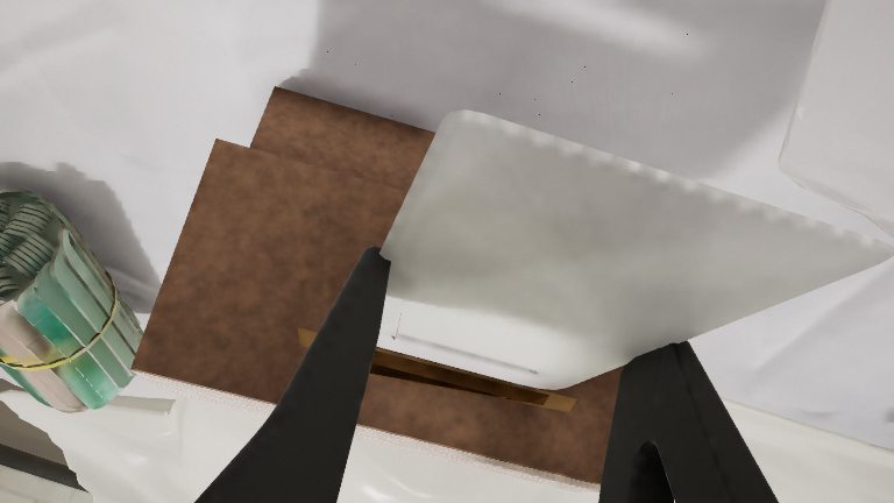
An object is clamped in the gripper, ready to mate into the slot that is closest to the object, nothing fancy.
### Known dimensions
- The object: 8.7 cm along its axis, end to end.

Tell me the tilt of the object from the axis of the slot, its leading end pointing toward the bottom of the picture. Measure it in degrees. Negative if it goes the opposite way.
1
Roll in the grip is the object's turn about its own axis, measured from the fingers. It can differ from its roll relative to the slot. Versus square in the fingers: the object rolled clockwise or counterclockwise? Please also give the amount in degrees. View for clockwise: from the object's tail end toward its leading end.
0 degrees
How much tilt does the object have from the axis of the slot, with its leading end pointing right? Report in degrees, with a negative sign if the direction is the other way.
-3
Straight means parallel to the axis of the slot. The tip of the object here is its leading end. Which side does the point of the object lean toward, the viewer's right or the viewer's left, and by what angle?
The viewer's left, 3°
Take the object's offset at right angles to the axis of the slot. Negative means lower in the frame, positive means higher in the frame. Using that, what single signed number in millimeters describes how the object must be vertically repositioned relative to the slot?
-1.5 mm
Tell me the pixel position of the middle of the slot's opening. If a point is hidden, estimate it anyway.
[437, 378]
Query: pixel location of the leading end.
[449, 365]
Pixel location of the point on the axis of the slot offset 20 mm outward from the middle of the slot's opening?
[456, 362]
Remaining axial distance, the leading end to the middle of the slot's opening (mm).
Can't tell exactly from nearly end-on: about 0 to 11 mm. A look from the side would settle it.
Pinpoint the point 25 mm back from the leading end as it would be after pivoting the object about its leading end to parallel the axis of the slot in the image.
[478, 340]
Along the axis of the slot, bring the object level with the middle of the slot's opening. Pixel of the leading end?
[443, 371]
